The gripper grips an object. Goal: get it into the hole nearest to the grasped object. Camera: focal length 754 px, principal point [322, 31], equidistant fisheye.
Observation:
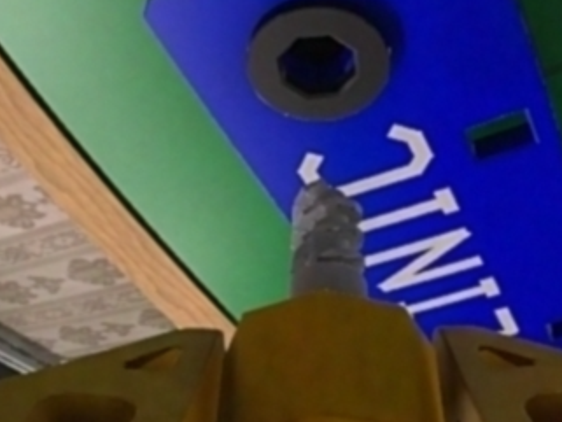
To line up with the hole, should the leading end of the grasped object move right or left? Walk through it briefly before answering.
Leading end at [327, 200], hole at [318, 67]
Gap along the axis ≈ 21.8 mm
Pushed straight in, it lands at [326, 105]
Its miss has a component of 8.3 px right
Scale that way ≈ 5.95 px/mm
Offset = 8.3 / 5.95 = 1.4 mm
=> Left

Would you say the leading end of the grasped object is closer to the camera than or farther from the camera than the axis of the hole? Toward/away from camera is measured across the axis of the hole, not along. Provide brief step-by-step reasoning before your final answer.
Leading end at [327, 200], hole at [318, 67]
Gap along the axis ≈ 21.8 mm
Pushed straight in, it lands at [326, 105]
Its miss has a component of 37.5 px farther from the camera
Scale that way ≈ 4.6 px/mm
Offset = 37.5 / 4.6 = 8.2 mm
=> Farther

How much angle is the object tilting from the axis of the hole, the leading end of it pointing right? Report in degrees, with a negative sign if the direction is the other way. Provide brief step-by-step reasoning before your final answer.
Leading end at [327, 200]
30 mm back along its center line: [328, 364]
If it were straight, that would be at [328, 375]
The difference has a component of 0.3 px right
At about 8.19 px/mm, that's 0.3 / 8.19 = 0.0 mm
Its rear end leans asin(0.0 / 30) = 0° that way
=> 0

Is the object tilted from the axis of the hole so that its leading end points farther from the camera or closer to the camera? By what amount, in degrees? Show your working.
If it were straight, the object would be seen about 48° from end-on
It's seen about 43° from end-on
Its rear end leans 48 - 43 = 5° closer to the camera, so its leading end points farther from the camera
=> Farther, 5°

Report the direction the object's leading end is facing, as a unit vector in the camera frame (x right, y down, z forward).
[0.00, -0.50, 0.87]

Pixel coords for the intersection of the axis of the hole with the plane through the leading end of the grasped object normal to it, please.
[317, 161]
